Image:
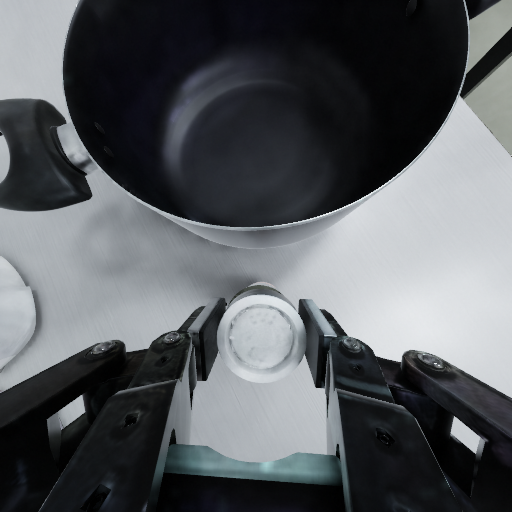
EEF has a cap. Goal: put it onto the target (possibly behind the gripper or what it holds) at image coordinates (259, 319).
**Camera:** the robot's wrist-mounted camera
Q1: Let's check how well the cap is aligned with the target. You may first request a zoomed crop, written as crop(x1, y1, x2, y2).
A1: crop(190, 270, 320, 400)
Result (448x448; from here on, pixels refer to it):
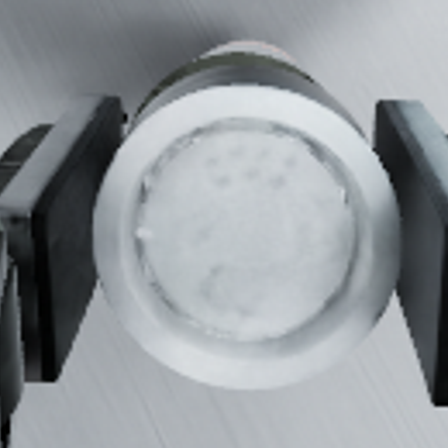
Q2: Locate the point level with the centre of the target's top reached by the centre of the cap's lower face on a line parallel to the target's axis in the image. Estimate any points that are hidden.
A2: (248, 177)
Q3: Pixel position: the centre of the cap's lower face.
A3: (245, 197)
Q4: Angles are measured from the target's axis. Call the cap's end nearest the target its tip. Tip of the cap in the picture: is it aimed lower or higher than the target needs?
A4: higher
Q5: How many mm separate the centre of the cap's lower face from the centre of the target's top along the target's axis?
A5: Hard to tell when looking along the axis: roughly 7 to 19 mm. A look from the side would settle it.
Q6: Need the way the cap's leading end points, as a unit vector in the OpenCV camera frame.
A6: [0.04, -0.05, 1.00]
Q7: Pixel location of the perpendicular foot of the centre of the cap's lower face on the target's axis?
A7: (234, 191)
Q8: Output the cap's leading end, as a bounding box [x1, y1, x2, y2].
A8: [111, 64, 381, 327]
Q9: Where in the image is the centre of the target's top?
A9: (238, 171)
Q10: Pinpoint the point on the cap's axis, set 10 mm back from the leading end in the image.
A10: (245, 230)
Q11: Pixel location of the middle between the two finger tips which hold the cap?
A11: (248, 145)
